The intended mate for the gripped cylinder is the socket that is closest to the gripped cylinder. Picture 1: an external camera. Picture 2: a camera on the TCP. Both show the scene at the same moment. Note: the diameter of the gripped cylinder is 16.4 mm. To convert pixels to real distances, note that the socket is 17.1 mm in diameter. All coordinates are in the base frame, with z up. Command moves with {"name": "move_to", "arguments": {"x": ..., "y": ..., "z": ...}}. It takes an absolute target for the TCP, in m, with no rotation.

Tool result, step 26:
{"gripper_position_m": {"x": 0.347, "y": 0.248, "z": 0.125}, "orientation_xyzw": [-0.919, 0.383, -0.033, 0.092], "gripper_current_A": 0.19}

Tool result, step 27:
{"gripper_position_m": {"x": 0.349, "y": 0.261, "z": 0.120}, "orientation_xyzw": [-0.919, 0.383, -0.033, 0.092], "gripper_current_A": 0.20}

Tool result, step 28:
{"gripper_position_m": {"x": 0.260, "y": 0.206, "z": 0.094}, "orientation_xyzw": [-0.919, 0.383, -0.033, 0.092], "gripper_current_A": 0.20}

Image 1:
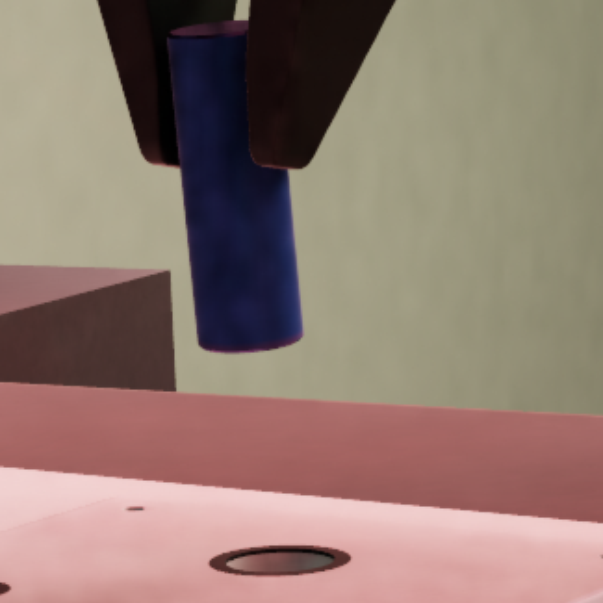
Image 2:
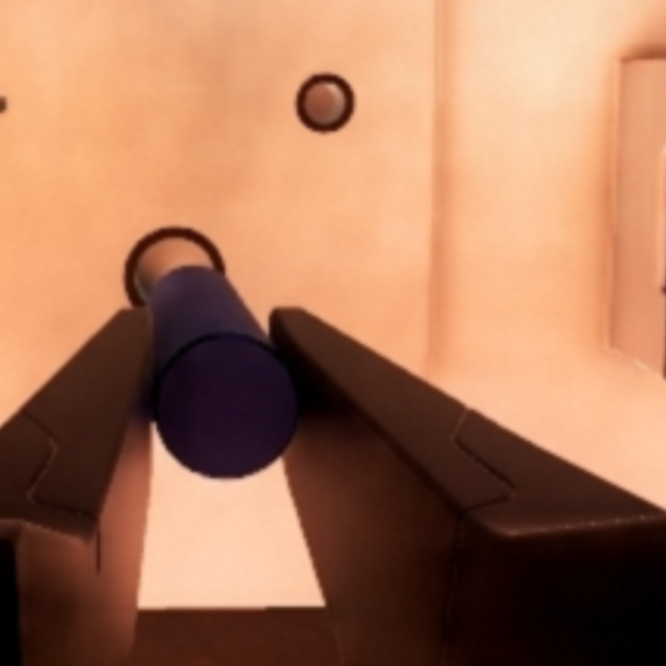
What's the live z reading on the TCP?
0.094 m
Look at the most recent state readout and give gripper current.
0.20 A
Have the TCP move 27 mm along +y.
{"name": "move_to", "arguments": {"x": 0.260, "y": 0.233, "z": 0.094}}
